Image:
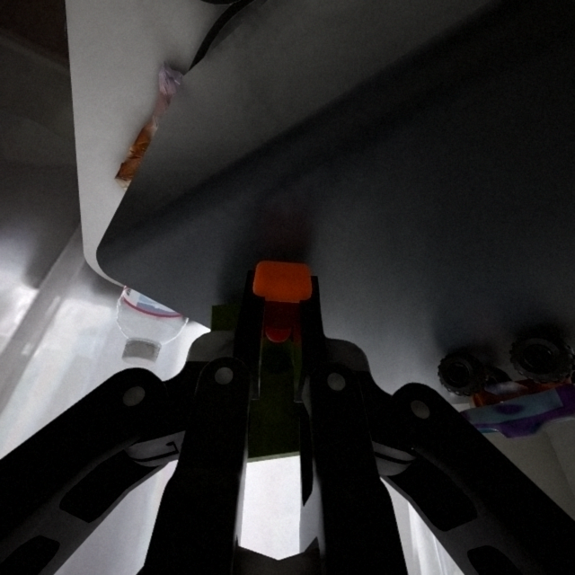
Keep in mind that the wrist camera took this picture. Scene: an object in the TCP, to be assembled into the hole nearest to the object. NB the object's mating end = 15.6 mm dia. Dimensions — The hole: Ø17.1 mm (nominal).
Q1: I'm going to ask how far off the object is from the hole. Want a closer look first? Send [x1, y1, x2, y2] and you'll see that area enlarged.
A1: [190, 240, 370, 420]
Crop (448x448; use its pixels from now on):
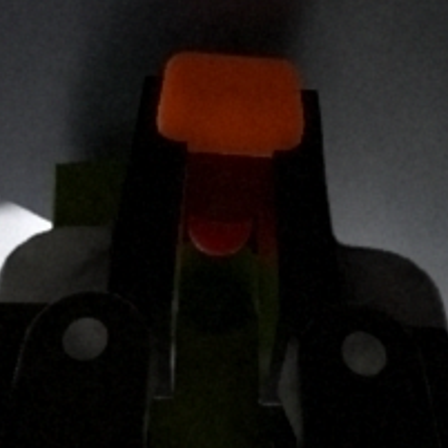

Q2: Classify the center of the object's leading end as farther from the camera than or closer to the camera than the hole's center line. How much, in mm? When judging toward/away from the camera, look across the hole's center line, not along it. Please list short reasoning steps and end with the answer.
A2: Leading end at (217, 246), hole at (215, 282)
Gap along the axis ≈ 8.2 mm
Pushed straight in, it lands at (215, 265)
Its miss has a component of 16.8 px farther from the camera
Scale that way ≈ 5.76 px/mm
Offset = 16.8 / 5.76 = 2.9 mm
=> 2.9 mm farther

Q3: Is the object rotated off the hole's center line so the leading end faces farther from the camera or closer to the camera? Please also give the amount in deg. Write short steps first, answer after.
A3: If it were straight, the object would be seen about 23° from end-on
It's seen about 45° from end-on
Its tail end leans 45 - 23 = 22° farther from the camera, so its leading end points closer to the camera
=> 22° closer
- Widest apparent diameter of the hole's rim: 103 px
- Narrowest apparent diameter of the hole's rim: 99 px
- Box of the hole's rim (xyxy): [163, 234, 266, 334]
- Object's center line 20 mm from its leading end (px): (227, 144)
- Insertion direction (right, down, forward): [-0.07, 0.55, 0.83]
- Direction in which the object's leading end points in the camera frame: [-0.09, 0.82, 0.57]
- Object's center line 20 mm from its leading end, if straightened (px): (223, 186)
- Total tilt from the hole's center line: 22°
